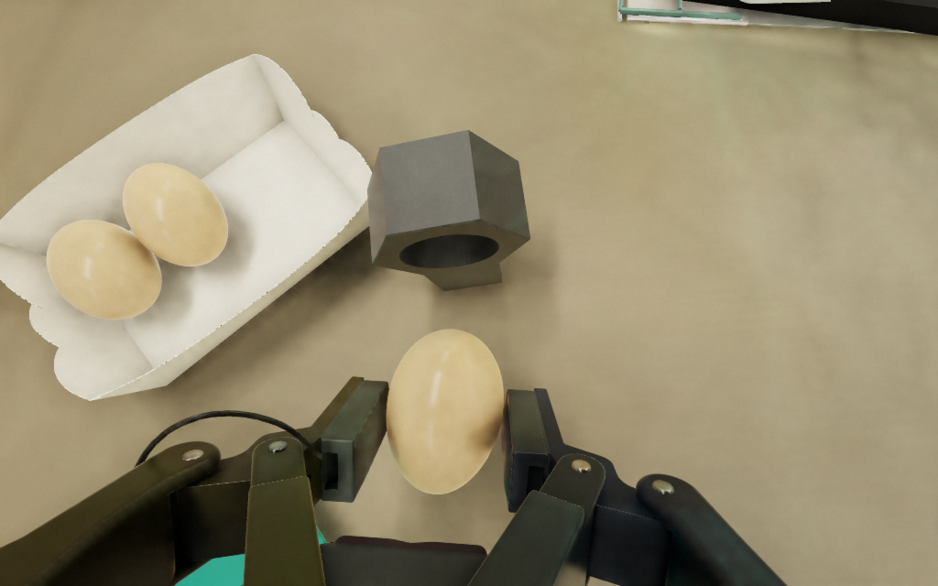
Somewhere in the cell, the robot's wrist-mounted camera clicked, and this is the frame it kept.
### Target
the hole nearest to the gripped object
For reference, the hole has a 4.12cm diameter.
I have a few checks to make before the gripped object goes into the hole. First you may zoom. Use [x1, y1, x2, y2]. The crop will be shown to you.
[240, 96, 730, 586]
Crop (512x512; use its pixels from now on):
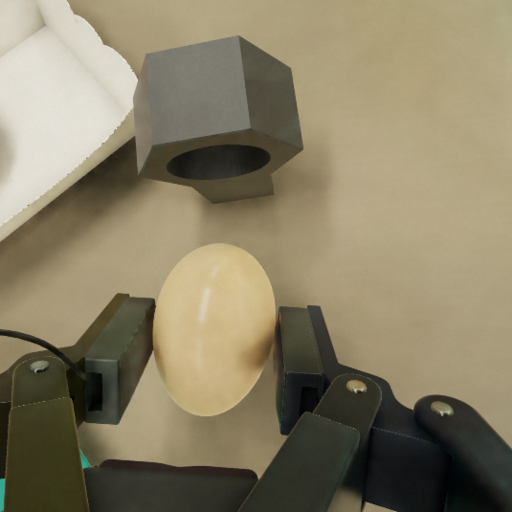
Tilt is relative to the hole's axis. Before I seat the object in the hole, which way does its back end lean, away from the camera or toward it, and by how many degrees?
Away from the camera, by 15 degrees.
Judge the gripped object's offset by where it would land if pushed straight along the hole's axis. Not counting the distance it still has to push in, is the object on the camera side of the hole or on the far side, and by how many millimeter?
On the camera side, 13.1 mm.
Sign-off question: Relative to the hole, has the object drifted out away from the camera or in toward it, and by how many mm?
In toward the camera, 13.1 mm
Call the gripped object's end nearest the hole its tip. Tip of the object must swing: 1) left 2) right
1
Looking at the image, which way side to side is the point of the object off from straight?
Right
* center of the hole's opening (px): (219, 164)
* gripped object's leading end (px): (226, 244)
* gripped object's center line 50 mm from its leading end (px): (205, 384)
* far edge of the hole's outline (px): (220, 179)
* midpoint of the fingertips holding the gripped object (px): (216, 320)
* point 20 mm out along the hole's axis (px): (224, 213)
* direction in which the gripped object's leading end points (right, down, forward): [0.15, -0.99, -0.02]
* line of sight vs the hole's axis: 72 degrees
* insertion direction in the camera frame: [-0.11, -0.97, 0.22]
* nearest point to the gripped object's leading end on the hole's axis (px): (228, 249)
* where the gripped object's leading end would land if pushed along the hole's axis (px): (216, 152)
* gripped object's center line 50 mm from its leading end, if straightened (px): (243, 395)
